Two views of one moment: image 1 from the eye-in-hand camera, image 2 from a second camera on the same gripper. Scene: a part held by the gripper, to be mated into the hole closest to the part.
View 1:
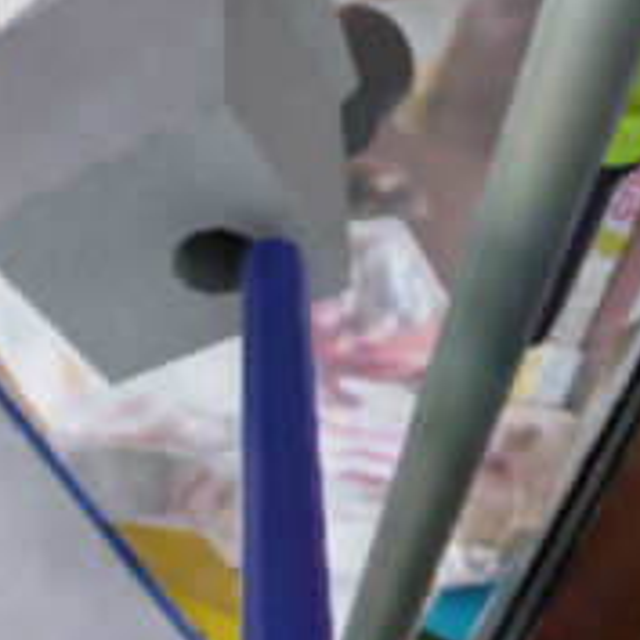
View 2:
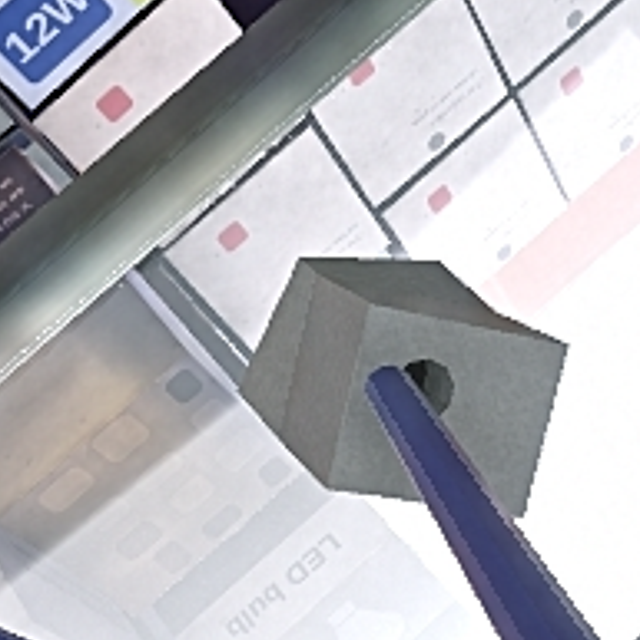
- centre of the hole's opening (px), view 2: (423, 390)
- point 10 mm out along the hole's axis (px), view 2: (443, 404)
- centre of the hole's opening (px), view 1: (217, 262)
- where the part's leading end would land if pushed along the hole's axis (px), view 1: (273, 239)
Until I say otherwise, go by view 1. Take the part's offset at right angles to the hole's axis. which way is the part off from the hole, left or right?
right
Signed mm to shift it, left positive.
7.0 mm
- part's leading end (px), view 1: (274, 265)
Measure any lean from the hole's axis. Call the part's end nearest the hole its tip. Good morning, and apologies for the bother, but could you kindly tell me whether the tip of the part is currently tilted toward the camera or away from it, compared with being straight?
Away
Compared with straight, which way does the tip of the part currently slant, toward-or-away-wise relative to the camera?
Away from the camera
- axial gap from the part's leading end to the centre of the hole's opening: 4.4 mm
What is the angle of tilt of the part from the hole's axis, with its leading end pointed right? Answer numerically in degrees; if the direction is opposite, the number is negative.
0.3
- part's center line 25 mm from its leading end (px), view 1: (278, 405)
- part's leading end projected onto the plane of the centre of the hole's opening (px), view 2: (380, 381)
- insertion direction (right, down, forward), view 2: [-0.36, -0.24, 0.90]
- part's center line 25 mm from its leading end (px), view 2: (423, 442)
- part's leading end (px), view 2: (388, 387)
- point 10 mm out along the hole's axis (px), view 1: (217, 322)
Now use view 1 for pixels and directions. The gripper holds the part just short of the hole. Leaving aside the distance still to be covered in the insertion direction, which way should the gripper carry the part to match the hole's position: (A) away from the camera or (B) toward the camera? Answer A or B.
A
